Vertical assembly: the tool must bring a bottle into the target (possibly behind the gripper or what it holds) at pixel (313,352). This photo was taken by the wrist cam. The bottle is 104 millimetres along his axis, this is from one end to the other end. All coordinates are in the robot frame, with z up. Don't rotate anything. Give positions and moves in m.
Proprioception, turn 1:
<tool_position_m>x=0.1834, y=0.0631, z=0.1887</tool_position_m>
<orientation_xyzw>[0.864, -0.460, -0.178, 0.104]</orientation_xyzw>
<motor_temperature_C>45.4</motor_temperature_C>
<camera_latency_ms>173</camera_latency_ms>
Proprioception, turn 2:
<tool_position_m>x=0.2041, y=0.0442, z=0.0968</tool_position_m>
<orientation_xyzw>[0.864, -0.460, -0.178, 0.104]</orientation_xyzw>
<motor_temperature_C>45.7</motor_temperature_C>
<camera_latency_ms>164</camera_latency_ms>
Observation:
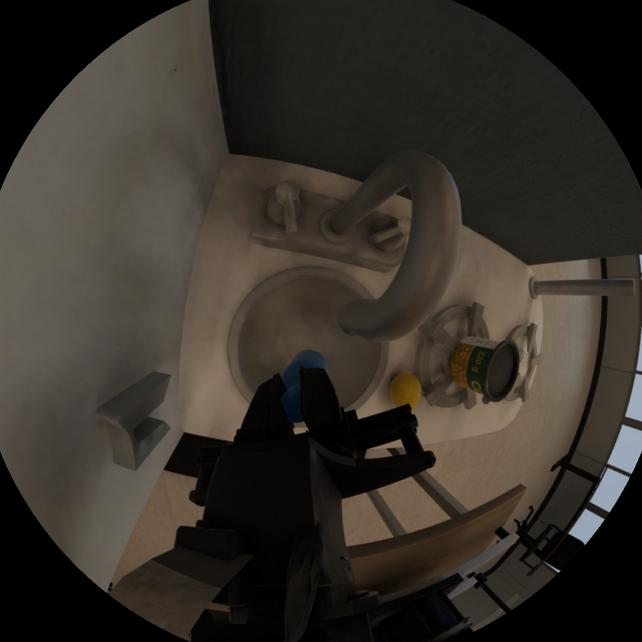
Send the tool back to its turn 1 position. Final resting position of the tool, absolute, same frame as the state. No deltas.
x=0.1834, y=0.0631, z=0.1887

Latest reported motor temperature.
45.7 C
